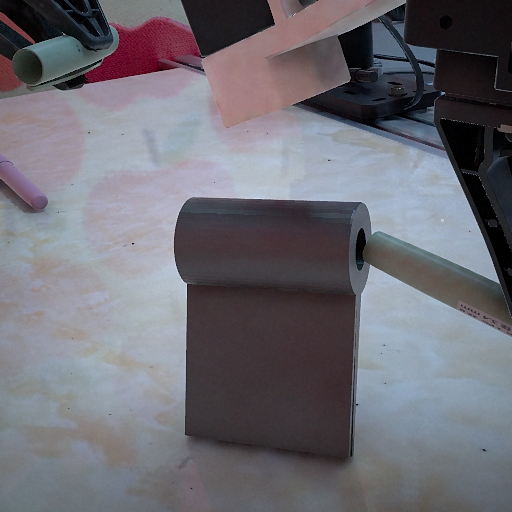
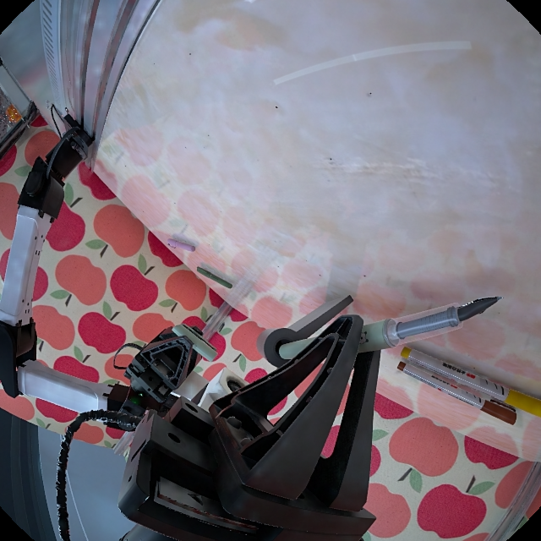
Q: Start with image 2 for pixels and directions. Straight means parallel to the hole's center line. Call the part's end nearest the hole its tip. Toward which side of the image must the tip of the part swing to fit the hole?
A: Right
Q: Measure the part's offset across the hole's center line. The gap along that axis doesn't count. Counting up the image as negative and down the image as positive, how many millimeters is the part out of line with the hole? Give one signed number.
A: +2.0 mm
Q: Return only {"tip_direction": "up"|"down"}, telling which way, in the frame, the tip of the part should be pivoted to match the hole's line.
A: {"tip_direction": "up"}
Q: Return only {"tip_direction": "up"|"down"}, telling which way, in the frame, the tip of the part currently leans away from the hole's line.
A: {"tip_direction": "down"}
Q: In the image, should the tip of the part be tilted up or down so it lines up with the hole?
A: up
